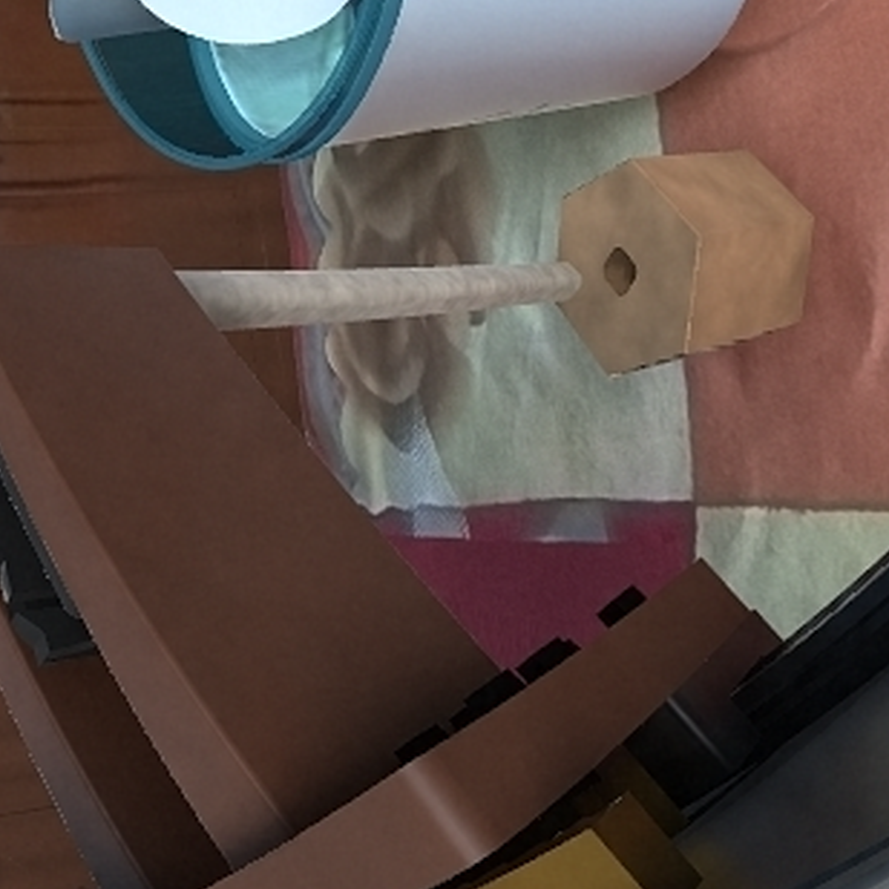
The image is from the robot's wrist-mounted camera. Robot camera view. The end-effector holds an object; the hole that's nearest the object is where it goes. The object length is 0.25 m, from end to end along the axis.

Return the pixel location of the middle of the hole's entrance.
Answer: x=619, y=271

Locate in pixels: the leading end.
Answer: x=567, y=280

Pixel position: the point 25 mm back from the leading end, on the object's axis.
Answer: x=502, y=285

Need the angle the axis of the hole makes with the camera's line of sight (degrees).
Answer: 46

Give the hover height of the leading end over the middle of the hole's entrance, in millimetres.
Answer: 21

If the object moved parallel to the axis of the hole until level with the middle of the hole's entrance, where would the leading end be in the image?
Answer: x=639, y=269

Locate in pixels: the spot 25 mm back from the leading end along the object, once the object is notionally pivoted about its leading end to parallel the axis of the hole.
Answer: x=467, y=295

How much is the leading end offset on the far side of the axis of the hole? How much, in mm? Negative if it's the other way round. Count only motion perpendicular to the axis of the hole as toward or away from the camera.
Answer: -6

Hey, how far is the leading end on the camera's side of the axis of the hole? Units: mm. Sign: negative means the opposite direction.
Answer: +6

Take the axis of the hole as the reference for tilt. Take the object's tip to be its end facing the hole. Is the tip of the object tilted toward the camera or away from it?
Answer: away

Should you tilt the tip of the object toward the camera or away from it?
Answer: toward

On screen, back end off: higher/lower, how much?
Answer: Higher, 2°

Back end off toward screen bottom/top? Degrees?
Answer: Toward screen top, 2°
